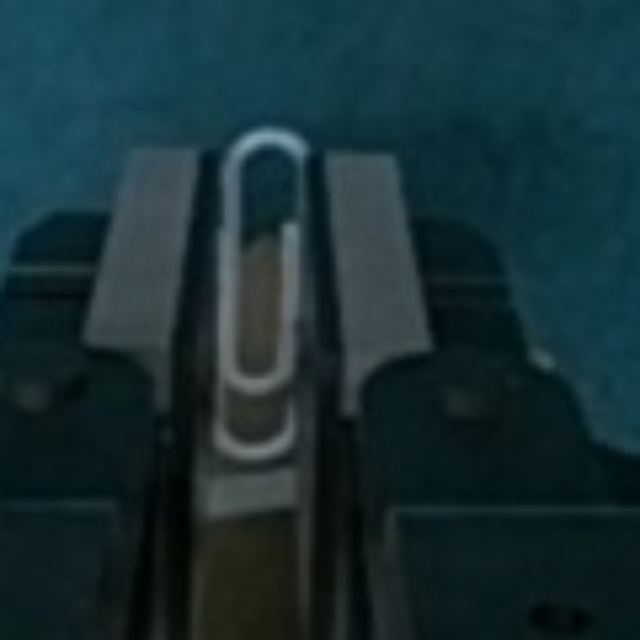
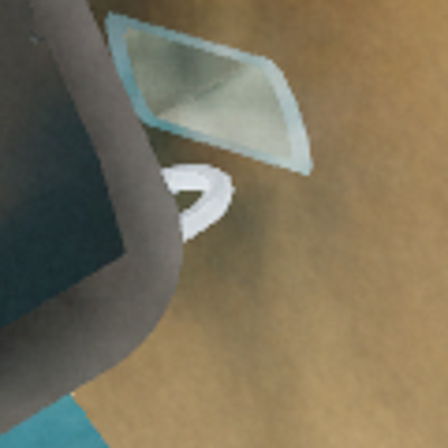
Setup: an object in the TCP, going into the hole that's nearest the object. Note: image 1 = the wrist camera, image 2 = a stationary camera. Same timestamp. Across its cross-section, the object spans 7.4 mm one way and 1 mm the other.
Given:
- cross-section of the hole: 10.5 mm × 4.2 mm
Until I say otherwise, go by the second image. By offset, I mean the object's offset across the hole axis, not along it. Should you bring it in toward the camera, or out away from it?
In toward the camera

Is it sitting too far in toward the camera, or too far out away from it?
Too far out away from it

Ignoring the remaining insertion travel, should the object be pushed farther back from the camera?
No.

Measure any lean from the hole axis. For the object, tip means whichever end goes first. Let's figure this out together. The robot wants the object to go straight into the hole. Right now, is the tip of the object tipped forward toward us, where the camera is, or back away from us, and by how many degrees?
Forward toward us, 10 degrees.

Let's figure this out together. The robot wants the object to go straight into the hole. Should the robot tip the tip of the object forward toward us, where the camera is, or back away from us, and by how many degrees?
Back away from us, 10 degrees.

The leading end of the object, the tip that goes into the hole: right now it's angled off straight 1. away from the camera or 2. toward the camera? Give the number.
2

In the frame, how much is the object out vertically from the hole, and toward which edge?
3.2 mm, toward the bottom edge

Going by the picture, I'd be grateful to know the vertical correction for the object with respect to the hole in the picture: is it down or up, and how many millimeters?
Up, 3.2 mm

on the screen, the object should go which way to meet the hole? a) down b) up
b

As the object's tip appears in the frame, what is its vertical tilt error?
Tip tilted down

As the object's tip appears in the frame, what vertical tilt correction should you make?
Tip tilted up

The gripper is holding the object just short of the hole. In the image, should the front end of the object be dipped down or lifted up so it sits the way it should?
up
